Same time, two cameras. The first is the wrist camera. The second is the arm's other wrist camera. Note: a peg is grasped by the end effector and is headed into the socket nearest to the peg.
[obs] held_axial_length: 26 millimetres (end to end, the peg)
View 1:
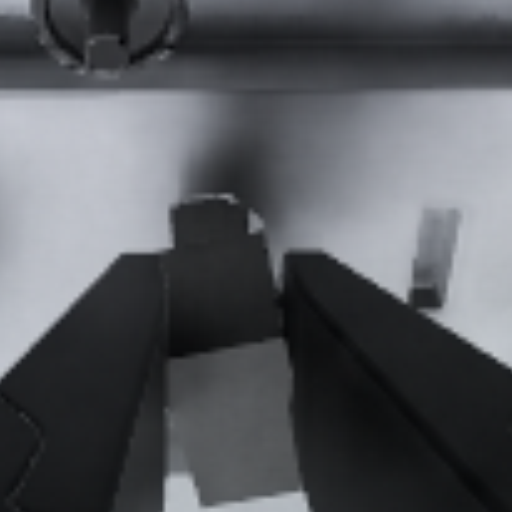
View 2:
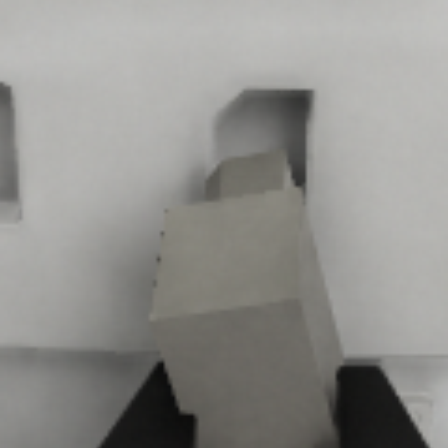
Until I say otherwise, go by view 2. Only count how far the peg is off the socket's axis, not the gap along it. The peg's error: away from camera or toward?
Away from the camera.

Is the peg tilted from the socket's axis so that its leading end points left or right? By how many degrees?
1° right

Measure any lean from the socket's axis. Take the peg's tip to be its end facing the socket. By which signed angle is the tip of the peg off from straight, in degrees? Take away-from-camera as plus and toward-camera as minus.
-2°

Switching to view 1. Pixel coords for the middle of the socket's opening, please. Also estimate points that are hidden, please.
(218, 256)

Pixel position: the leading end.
(218, 254)

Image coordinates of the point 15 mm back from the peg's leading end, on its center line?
(230, 346)

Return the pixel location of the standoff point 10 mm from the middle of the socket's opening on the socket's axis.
(224, 314)

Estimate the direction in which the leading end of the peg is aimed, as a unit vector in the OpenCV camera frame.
[-0.01, -0.48, 0.88]

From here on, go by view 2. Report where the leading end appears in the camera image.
(261, 224)

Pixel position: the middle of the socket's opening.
(259, 172)

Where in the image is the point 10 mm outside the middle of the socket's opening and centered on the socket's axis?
(257, 228)

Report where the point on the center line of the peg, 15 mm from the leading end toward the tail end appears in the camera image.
(256, 321)

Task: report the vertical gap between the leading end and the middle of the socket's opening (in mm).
3.9

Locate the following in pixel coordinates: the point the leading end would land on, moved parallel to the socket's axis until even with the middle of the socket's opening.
(261, 202)

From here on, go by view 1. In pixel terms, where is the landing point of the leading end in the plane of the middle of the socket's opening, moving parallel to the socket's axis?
(216, 232)
